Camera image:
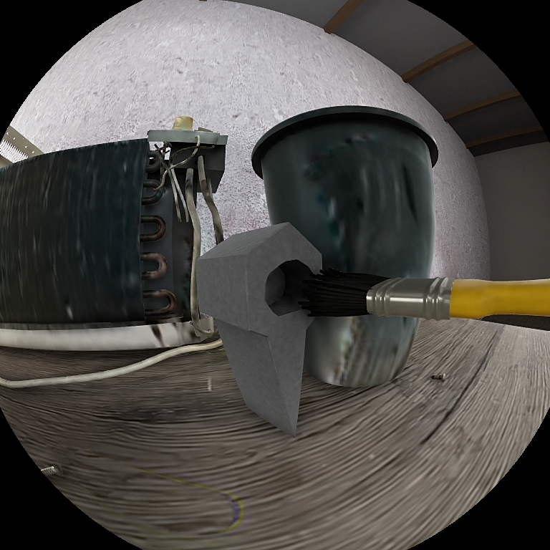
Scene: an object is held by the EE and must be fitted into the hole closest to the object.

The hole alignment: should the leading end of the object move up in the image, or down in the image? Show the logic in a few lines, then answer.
Leading end at [318, 291], hole at [292, 286]
Gap along the axis ≈ 1.4 mm
Pushed straight in, it lands at [315, 291]
Its miss has a component of 3.5 px down in the image
Scale that way ≈ 2.36 px/mm
Offset = 3.5 / 2.36 = 1.5 mm
Answer: Up
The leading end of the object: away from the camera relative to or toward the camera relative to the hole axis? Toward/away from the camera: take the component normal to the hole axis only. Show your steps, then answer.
Leading end at [318, 291], hole at [292, 286]
Gap along the axis ≈ 1.4 mm
Pushed straight in, it lands at [315, 291]
Its miss has a component of 23.6 px away from the camera
Scale that way ≈ 1.44 px/mm
Offset = 23.6 / 1.44 = 16.4 mm
Answer: Away
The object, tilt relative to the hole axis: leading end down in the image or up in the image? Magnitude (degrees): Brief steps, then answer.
Leading end at [318, 291]
50 mm back along its center line: [432, 295]
If it were straight, that would be at [434, 299]
The difference has a component of 3.3 px up in the image
At about 3.05 px/mm, that's 3.3 / 3.05 = 1.1 mm
Its rear end leans asin(1.1 / 50) = 1° that way, so its leading end points down in the image
Answer: Down, 1°
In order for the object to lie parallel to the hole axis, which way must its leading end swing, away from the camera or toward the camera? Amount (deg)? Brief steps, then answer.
If it were straight, the object would be seen about 56° from end-on
It's seen about 50° from end-on
Its rear end leans 56 - 50 = 6° toward the camera, so its leading end points away from the camera
Answer: Toward, 6°
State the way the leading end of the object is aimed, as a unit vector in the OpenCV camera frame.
[-0.61, 0.02, 0.79]
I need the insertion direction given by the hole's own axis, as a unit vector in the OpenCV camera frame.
[-0.69, -0.02, 0.72]
